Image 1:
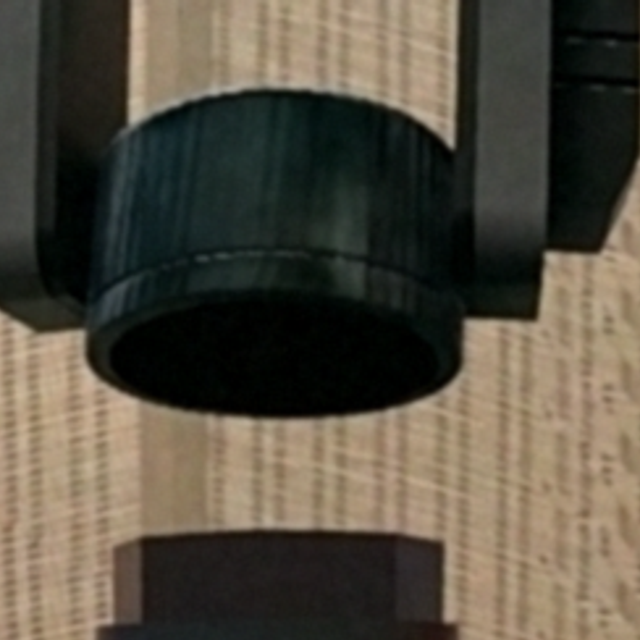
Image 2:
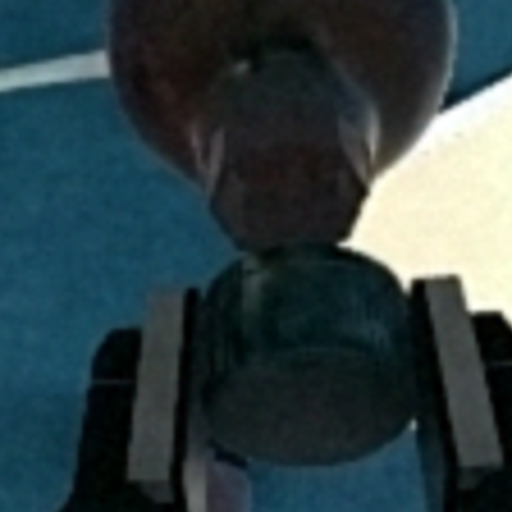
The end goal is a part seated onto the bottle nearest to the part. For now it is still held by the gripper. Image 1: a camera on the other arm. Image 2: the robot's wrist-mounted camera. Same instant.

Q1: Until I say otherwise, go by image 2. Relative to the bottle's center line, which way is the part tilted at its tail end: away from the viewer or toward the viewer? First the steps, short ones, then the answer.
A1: Leading end at (304, 309)
10 mm back along its center line: (307, 365)
If it were straight, that would be at (307, 356)
The difference has a component of 9.4 px away from the viewer
At about 5.17 px/mm, that's 9.4 / 5.17 = 1.8 mm
Its tail end leans asin(1.8 / 10) = 10° that way, so its leading end points toward the viewer
Final answer: Away
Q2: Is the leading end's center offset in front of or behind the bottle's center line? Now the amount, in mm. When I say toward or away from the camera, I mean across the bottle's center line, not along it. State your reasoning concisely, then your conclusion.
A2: Image 2: leading end at (304, 309), bottle at (287, 201)
Image 1: leading end at (273, 363), bottle at (279, 540)
Let g be the gap along the axis, d the offset away from image 2's camera, and s the offset to the right in image 2
s ≈ 1.7 mm
In image 2 it looks 15.7 mm out along the axis: 0.6 g + 0.8 d - 0.01 s = 15.7
In image 1 it looks 14.7 mm out along the axis: 1.0 g - 0.07 d - 0.01 s = 14.7
Solving: g = 15.3 mm, d = 8.2 mm
Final answer: Behind, 8.2 mm
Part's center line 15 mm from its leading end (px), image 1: (279, 204)
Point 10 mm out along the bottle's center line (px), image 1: (280, 410)
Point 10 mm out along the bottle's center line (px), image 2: (289, 242)
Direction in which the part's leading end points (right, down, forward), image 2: [-0.06, -0.63, 0.77]
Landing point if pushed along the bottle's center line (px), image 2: (300, 243)
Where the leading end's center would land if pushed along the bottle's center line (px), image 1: (272, 547)
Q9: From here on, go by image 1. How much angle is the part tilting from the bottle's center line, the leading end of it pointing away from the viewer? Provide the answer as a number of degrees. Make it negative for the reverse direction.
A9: -10
